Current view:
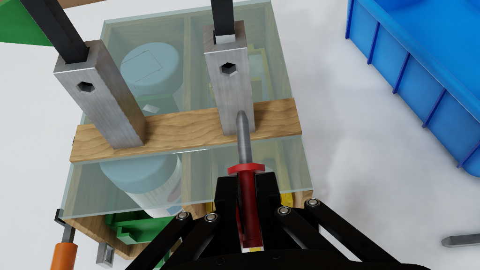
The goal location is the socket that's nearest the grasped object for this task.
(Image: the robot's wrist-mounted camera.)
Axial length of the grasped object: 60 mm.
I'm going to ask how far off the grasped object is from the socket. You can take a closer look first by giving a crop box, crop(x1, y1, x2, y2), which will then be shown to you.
crop(170, 50, 310, 190)
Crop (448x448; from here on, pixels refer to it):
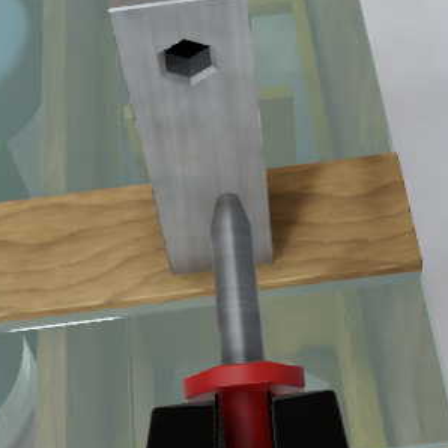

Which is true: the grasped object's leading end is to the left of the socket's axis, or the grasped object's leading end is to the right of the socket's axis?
Right

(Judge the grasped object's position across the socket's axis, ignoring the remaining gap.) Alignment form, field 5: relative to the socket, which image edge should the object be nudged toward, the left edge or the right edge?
Left edge

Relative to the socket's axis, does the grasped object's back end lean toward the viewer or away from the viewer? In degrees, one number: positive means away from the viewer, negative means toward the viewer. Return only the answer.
+14

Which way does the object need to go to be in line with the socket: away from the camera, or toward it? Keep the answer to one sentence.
It needs to go toward the camera.

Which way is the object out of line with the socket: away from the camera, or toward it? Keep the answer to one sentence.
It is out of line away from the camera.
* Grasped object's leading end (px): (227, 196)
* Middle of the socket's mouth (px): (187, 62)
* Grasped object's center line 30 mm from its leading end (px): (246, 399)
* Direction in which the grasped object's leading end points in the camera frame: [-0.08, -0.94, 0.34]
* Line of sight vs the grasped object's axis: 66°
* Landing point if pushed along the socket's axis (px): (216, 93)
